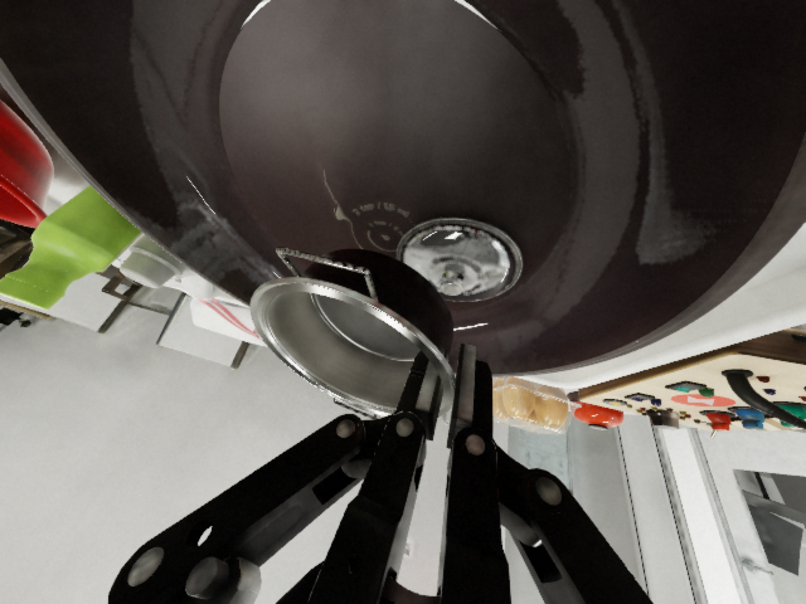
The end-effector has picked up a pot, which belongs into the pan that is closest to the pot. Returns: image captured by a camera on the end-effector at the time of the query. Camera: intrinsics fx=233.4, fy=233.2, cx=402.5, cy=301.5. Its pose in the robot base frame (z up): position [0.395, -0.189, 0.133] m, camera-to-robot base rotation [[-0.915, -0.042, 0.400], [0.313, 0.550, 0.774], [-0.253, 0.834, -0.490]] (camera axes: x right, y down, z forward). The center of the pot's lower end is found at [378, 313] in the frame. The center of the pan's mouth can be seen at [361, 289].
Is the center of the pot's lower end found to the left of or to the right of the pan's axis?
right

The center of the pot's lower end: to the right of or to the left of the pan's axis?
right

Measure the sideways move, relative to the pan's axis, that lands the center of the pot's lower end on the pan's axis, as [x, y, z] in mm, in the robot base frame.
[17.0, -1.5, 0.0]

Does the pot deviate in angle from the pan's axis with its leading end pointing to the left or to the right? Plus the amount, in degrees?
right, 9.2 degrees

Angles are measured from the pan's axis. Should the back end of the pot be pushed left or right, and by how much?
Right, 9.2°

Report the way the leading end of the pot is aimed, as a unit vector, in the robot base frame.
[-0.01, 0.26, -0.96]

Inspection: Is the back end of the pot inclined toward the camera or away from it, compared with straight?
The back end is inclined 12.2° toward the camera.

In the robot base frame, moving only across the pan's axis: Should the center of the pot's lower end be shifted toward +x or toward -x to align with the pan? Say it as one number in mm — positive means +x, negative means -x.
17.0

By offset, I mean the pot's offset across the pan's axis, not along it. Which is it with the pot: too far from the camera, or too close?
Too close to the camera, 8.8 mm.

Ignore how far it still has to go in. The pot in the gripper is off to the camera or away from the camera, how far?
To the camera, 8.8 mm.

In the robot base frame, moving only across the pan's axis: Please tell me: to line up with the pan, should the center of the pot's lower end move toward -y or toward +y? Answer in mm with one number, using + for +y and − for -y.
-1.5

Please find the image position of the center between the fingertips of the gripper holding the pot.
[452, 356]

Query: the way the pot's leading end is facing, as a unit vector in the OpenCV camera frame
[0.33, -0.66, 0.67]

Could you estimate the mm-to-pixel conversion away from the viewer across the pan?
0.8

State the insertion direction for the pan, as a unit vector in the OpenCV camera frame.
[0.25, -0.83, 0.49]

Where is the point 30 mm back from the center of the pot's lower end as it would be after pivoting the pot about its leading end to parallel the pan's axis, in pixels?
[360, 363]

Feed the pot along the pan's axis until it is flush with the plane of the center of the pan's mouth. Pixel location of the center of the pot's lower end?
[386, 292]
